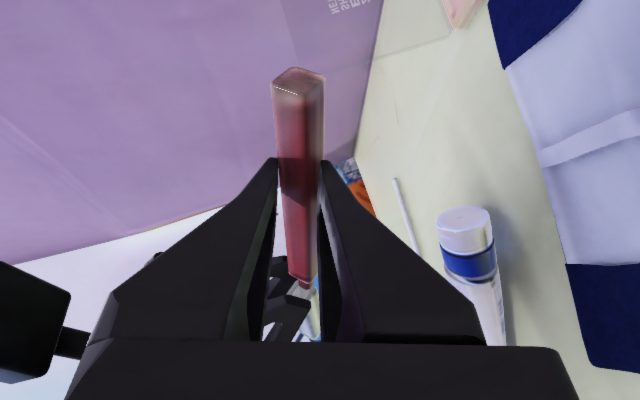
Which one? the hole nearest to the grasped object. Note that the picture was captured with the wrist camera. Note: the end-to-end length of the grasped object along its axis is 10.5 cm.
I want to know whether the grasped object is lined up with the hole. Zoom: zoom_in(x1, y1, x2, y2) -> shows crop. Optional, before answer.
zoom_in(250, 220, 350, 320)
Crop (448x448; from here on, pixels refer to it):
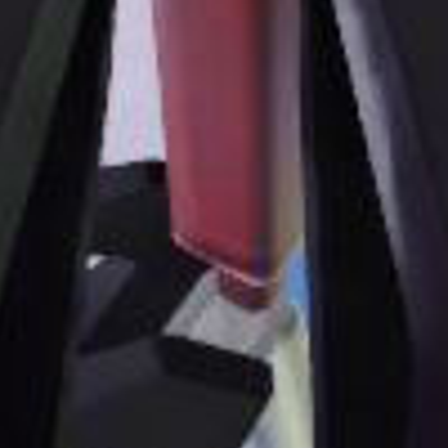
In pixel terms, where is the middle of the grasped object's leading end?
(251, 282)
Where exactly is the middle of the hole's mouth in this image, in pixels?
(228, 327)
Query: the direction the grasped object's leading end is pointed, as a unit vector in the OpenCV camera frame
[0.00, 0.68, 0.73]
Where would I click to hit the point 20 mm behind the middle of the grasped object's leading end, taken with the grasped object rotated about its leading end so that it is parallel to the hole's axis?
(221, 183)
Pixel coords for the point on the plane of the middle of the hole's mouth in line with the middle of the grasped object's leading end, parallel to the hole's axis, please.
(253, 289)
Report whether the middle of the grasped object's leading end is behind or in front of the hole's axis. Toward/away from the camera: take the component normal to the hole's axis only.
behind
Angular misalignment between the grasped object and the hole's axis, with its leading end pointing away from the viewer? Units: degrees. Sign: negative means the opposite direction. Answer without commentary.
-1
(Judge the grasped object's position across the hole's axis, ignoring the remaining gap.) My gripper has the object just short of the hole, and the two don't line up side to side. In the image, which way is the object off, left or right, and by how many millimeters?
Right, 3.7 mm
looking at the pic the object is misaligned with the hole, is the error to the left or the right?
to the right
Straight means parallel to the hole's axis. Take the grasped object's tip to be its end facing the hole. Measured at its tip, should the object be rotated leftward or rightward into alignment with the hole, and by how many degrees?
Rightward, 7°
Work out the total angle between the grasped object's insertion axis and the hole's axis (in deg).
7
